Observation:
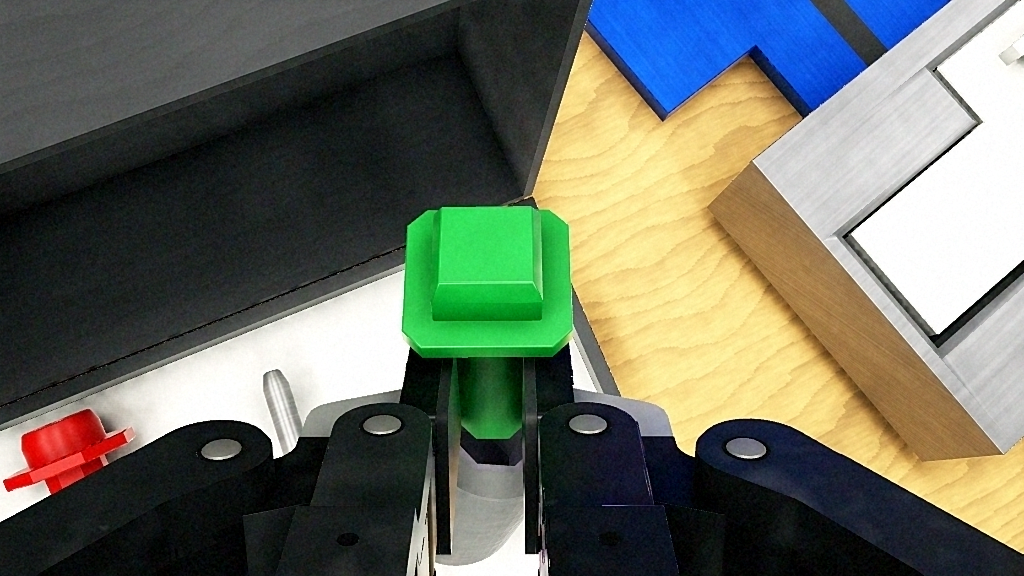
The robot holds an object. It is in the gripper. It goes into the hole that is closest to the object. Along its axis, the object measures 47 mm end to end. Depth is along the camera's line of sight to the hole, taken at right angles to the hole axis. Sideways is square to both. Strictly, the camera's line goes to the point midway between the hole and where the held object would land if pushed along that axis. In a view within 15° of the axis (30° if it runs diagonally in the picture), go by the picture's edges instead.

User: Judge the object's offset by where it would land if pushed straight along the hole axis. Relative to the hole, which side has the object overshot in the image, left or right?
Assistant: Left
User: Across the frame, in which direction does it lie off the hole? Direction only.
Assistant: left
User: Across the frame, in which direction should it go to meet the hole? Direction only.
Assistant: right
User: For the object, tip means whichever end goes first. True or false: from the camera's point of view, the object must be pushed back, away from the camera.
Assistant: True
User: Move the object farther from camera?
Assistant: Yes
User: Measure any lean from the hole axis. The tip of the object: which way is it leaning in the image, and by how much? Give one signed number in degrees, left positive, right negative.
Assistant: -13°
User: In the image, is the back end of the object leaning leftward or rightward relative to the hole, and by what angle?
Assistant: Leftward, 13°
